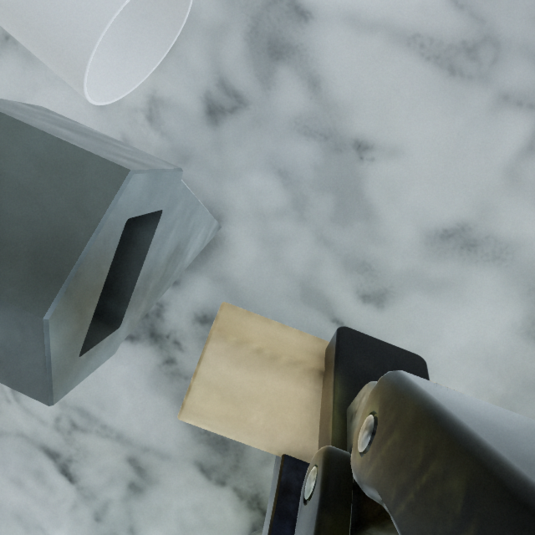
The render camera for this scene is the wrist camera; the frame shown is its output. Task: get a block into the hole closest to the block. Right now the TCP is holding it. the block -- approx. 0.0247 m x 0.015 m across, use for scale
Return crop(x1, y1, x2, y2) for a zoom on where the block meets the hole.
crop(0, 100, 330, 430)
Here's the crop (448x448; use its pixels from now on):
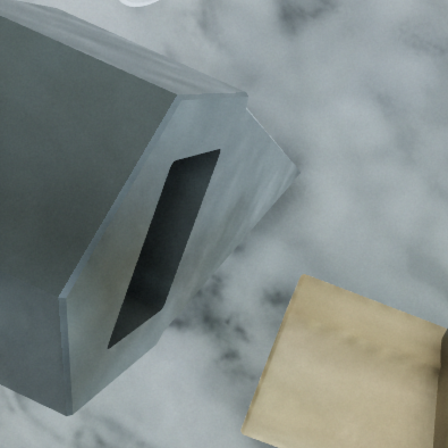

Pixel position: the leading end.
[271, 351]

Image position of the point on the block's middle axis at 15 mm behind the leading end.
[354, 382]

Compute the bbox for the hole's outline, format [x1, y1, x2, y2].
[105, 148, 221, 351]

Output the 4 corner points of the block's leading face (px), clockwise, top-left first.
[302, 271], [258, 384], [238, 435], [285, 311]

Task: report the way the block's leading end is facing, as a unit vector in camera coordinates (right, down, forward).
[-0.93, -0.36, -0.05]

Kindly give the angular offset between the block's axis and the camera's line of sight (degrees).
89.4°

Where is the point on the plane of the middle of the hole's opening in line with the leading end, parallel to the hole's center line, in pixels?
[177, 307]

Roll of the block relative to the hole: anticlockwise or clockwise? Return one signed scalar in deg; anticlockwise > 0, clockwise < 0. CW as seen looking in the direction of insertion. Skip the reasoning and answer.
6.6

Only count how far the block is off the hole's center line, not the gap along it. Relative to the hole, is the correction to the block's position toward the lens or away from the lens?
Toward the lens

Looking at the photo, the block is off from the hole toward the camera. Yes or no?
No

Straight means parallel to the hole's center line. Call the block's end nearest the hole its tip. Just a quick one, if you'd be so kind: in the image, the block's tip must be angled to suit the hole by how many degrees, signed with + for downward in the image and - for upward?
-4.0°

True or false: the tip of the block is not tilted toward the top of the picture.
True

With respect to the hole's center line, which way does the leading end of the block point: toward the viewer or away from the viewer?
toward

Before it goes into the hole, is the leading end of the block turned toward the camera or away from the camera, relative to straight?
toward

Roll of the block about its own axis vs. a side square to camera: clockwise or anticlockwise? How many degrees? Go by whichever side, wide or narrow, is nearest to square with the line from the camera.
anticlockwise, 32.7°
